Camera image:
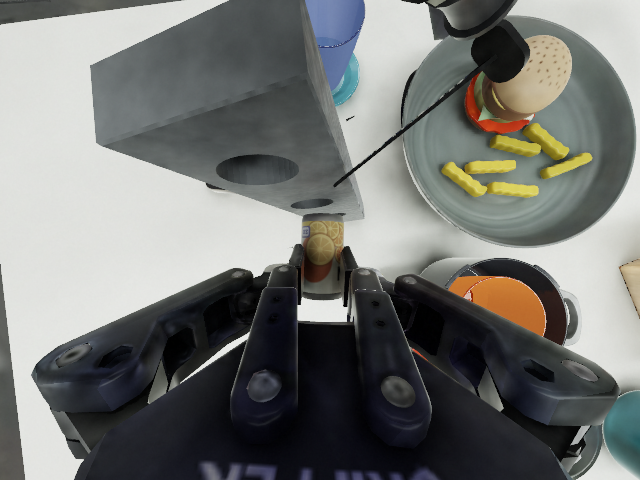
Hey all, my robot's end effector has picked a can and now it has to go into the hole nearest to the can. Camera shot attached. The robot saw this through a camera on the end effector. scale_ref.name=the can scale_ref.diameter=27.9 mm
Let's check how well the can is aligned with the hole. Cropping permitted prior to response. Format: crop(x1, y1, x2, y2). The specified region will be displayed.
crop(210, 120, 400, 310)
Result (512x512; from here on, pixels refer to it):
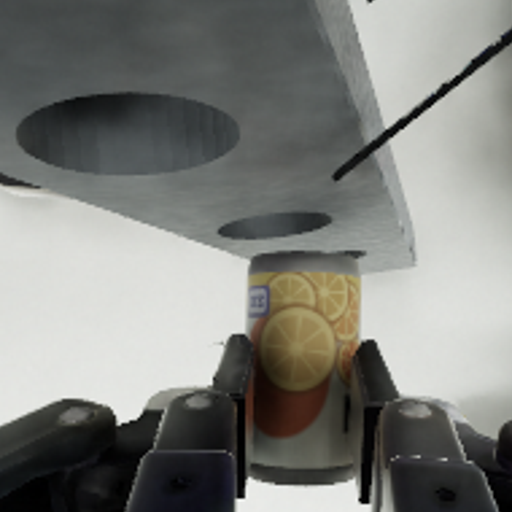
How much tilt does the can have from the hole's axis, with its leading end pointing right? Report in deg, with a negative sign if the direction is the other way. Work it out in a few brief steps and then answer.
Leading end at x=304, y=259
50 mm back along its center line: x=300, y=469
If it were straight, that would be at x=328, y=467
The difference has a component of 28.4 px left
At about 4.21 px/mm, that's 28.4 / 4.21 = 6.7 mm
Its rear end leans asin(6.7 / 50) = 8° that way, so its leading end points right
Final answer: 8
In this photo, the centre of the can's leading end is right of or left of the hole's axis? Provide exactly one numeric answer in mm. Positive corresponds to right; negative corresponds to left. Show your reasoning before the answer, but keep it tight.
Leading end at x=304, y=259, hole at x=275, y=226
Gap along the axis ≈ 9.5 mm
Pushed straight in, it lands at x=299, y=221
Its miss has a component of 24.9 px right
Scale that way ≈ 4.08 px/mm
Offset = 24.9 / 4.08 = 6.1 mm
Final answer: 6.1
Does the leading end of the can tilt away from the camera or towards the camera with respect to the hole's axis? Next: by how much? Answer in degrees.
1 degree away
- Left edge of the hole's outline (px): x=217, y=233
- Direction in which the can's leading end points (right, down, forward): [0.02, -1.00, 0.05]
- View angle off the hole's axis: 78 degrees
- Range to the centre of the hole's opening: 14.3 cm
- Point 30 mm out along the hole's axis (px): x=289, y=347
